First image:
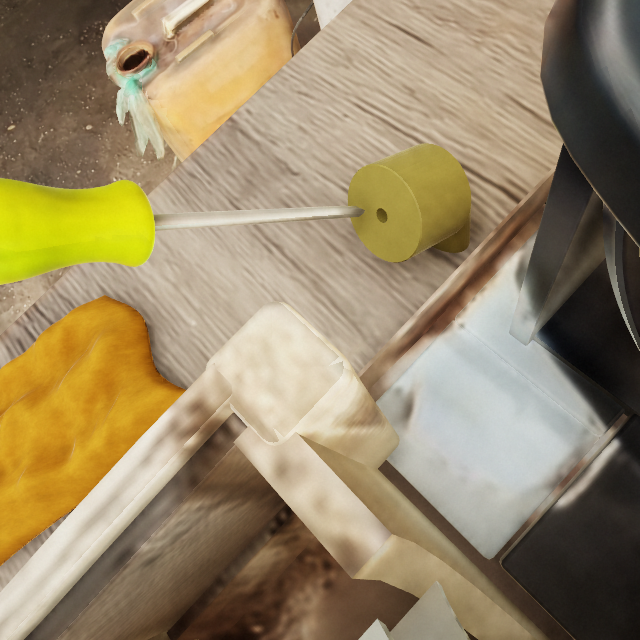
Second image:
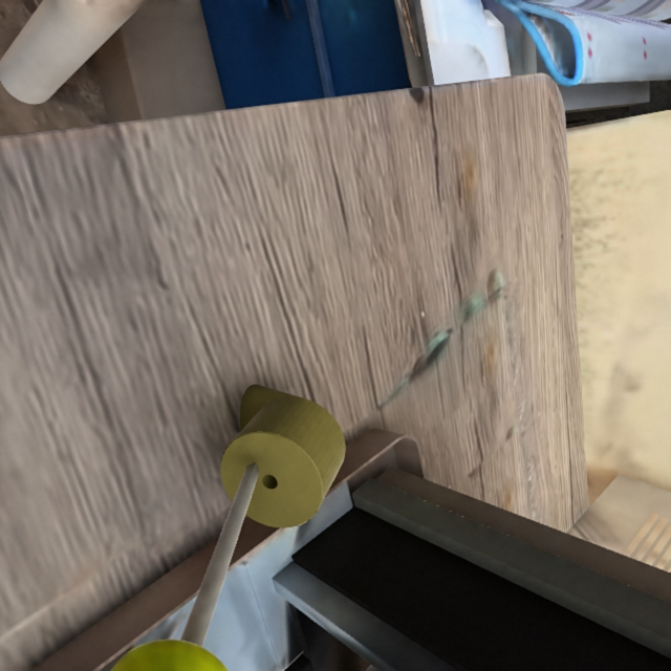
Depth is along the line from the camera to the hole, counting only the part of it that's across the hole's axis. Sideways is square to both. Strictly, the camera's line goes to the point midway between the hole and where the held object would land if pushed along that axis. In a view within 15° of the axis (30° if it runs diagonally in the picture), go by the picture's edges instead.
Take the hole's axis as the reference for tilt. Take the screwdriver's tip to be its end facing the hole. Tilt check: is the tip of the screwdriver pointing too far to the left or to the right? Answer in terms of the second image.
left

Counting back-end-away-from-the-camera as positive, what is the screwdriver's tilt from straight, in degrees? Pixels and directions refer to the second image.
-15.6 degrees

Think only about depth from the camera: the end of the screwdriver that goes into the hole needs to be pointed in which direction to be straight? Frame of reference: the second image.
Toward the camera

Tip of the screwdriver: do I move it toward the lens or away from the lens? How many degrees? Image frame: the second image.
Toward the lens, 15.6°

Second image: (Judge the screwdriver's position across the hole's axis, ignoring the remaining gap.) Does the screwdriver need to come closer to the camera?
No.

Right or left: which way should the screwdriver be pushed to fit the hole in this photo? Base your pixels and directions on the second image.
It should be pushed to the right.

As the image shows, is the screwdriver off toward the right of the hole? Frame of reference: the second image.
No

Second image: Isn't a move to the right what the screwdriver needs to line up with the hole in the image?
Yes
